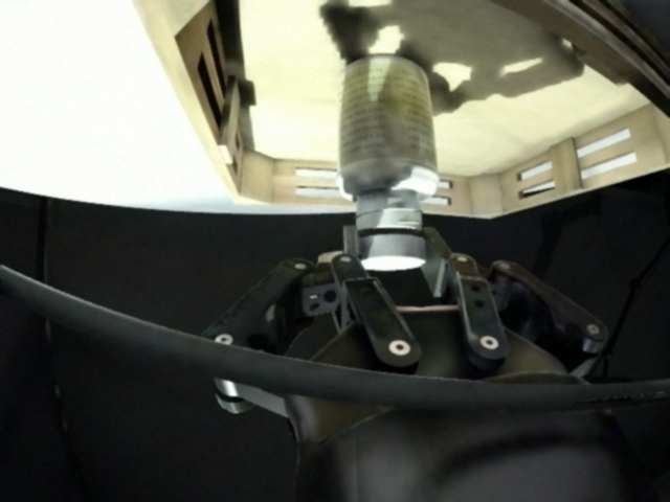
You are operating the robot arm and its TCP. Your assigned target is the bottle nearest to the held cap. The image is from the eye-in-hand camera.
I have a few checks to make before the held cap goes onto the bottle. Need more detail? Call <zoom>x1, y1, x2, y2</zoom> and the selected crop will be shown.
<zoom>340, 190, 470, 320</zoom>
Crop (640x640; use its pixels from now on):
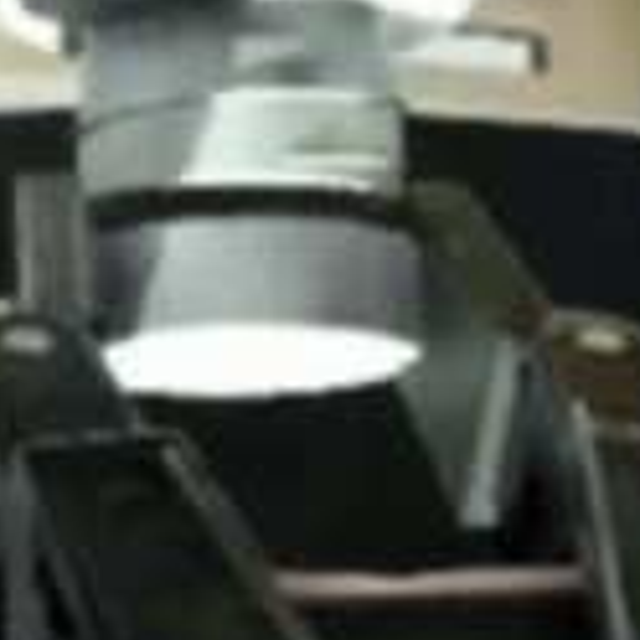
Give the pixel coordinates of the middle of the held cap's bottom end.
(241, 263)
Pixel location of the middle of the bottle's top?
(241, 205)
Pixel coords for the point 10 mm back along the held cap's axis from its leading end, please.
(243, 353)
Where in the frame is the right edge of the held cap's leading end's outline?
(422, 258)
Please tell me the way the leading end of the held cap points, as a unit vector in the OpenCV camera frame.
[0.01, -0.98, 0.22]
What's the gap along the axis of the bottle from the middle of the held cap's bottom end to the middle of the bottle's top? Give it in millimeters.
5.8 mm
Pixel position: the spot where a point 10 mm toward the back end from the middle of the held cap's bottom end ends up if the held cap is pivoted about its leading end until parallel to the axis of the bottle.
(242, 355)
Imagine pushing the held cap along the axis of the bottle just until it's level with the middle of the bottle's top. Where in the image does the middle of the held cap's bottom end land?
(240, 211)
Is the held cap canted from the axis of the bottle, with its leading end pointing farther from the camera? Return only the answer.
Yes
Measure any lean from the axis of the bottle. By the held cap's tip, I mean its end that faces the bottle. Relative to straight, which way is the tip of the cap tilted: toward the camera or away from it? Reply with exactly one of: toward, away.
away
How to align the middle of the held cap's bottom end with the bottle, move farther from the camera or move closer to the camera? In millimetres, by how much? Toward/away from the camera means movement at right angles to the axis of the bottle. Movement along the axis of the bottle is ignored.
Can't tell exactly from this view: somewhere between 12.0 mm closer and 5.0 mm farther. A closer look or another angle would help.
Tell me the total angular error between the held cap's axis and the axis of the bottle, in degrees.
8 deg
